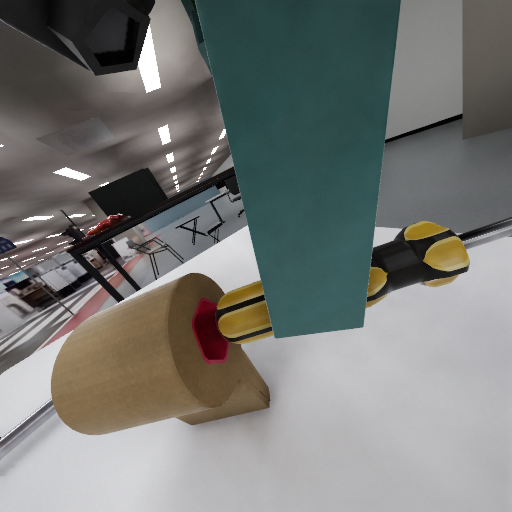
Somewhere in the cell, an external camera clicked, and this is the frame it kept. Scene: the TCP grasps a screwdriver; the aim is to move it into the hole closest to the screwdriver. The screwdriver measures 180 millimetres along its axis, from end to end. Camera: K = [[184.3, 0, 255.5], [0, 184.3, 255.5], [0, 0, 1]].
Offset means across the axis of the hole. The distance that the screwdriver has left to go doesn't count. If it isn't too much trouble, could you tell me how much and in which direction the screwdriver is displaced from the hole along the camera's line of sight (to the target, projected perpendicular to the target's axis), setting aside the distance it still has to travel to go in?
1.3 mm toward the camera
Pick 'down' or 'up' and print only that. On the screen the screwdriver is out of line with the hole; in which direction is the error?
up
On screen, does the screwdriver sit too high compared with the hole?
Yes
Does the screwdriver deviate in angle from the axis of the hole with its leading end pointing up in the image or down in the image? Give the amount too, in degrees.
1° up
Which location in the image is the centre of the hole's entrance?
(213, 329)
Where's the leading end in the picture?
(220, 322)
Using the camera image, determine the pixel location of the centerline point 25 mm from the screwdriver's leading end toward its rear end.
(279, 302)
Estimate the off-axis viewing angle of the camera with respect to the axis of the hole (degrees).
59
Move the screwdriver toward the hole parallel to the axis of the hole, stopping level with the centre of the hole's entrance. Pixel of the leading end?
(210, 325)
